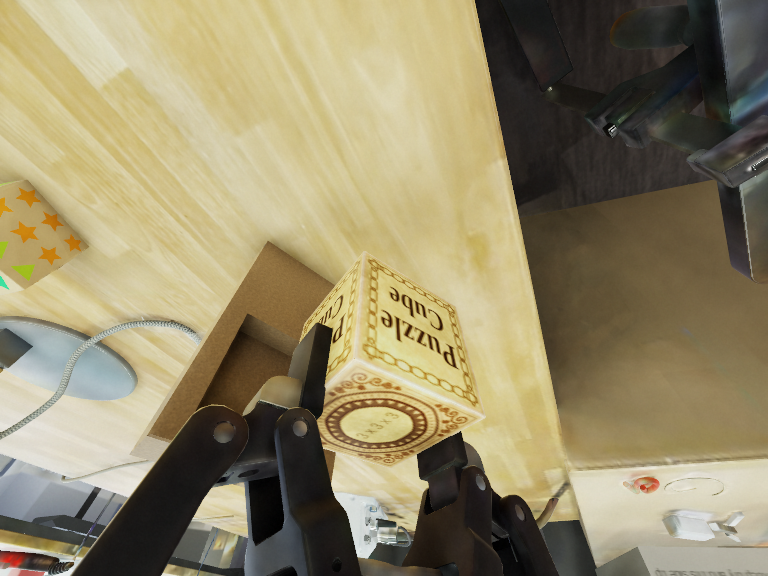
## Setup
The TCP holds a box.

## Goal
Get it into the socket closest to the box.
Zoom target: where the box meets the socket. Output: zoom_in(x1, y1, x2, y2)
zoom_in(130, 206, 500, 576)
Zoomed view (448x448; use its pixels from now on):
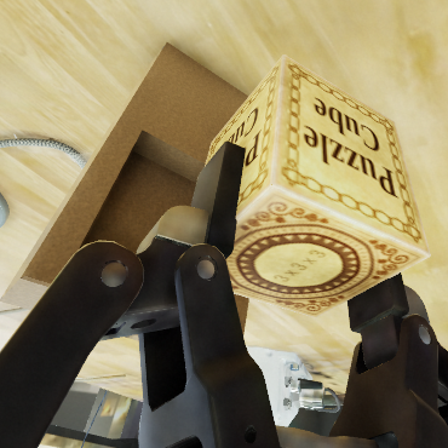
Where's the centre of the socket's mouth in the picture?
[176, 208]
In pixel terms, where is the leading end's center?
[259, 223]
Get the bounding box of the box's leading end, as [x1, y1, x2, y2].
[174, 142, 316, 318]
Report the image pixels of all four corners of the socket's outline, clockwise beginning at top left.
[142, 129], [239, 182], [214, 298], [78, 248]
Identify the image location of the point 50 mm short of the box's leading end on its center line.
[335, 157]
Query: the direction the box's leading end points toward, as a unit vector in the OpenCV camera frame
[-0.59, 0.62, 0.51]
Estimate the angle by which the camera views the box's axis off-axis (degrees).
42 degrees
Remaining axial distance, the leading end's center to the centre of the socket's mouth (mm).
39.6 mm
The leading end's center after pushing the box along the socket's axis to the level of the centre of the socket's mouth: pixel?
[207, 255]
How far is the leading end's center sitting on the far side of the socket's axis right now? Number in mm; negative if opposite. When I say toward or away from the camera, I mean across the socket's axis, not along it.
0.7
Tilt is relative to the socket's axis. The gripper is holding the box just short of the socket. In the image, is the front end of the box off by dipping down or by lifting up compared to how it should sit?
down
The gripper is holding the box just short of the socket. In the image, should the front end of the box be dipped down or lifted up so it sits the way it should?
up
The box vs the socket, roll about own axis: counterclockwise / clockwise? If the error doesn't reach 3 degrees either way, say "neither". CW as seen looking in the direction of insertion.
neither
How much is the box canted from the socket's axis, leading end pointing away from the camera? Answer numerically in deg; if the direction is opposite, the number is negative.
2
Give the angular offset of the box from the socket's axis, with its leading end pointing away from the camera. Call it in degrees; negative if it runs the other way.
2
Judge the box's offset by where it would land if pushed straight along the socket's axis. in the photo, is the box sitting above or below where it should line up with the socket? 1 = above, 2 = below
2
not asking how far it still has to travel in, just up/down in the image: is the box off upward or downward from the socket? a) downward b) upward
a
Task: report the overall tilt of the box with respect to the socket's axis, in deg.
6 degrees
